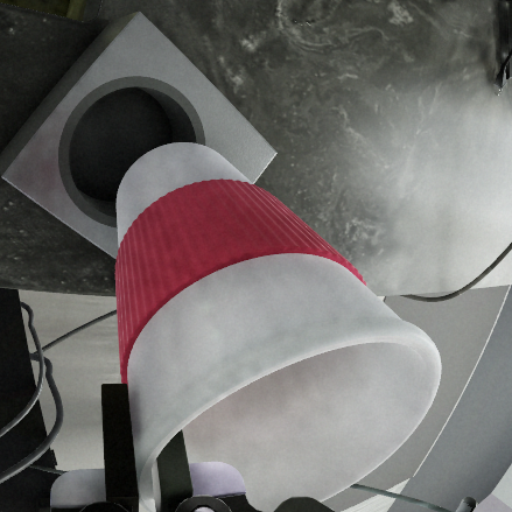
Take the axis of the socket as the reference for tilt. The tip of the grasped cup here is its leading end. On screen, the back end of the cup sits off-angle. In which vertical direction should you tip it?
Up
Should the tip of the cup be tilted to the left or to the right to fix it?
The tip should be tilted to the left.
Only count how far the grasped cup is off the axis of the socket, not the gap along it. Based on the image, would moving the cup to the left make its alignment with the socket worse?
No
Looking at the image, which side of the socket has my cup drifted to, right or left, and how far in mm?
Right, 20 mm
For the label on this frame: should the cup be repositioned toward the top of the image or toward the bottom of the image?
Top
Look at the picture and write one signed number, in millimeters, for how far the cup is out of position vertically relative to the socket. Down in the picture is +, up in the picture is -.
+25 mm
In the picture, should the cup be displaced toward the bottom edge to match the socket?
No
